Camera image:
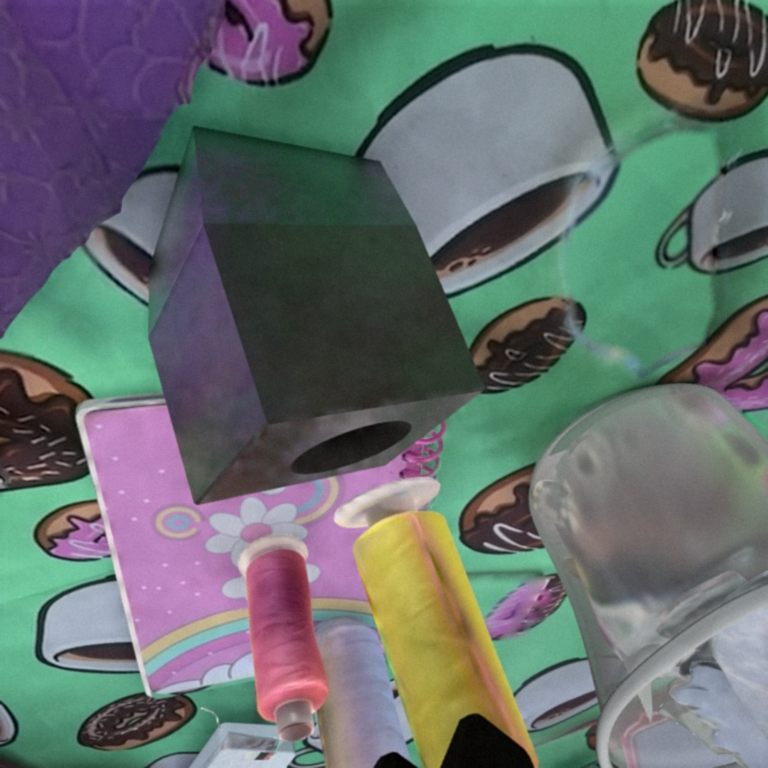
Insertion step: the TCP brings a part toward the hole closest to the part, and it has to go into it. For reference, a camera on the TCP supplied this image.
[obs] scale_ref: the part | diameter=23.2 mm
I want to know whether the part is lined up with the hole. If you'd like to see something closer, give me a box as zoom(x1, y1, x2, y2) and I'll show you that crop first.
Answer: zoom(180, 310, 610, 740)
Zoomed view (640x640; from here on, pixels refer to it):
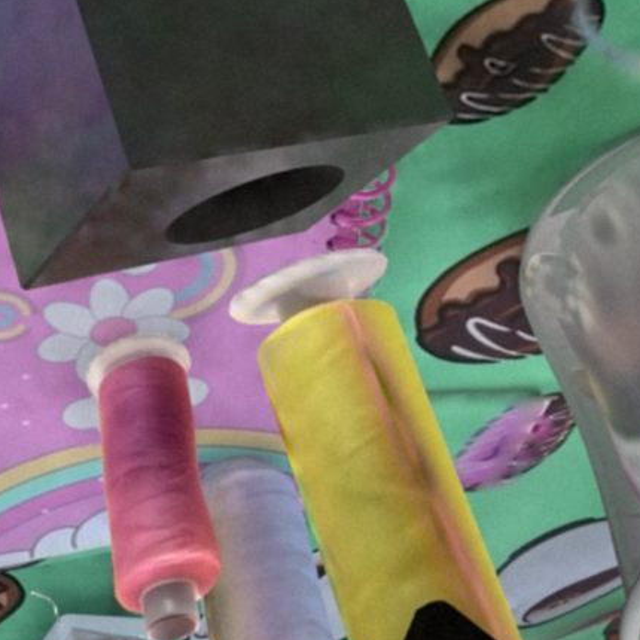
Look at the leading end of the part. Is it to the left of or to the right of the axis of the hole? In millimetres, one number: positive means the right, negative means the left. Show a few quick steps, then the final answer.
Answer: Leading end at (307, 282), hole at (255, 206)
Gap along the axis ≈ 12.7 mm
Pushed straight in, it lands at (276, 199)
Its miss has a component of 22.7 px to the right
Scale that way ≈ 7.08 px/mm
Offset = 22.7 / 7.08 = 3.2 mm
Answer: 3.2
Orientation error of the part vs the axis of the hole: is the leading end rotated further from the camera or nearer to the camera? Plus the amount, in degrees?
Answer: Further, 7°
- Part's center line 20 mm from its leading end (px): (356, 421)
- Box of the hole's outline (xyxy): [164, 165, 345, 244]
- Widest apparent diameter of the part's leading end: 166 px
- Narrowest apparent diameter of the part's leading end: 50 px
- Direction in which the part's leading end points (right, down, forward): [-0.32, -0.84, 0.43]
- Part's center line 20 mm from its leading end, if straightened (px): (357, 423)
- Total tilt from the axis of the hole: 7°
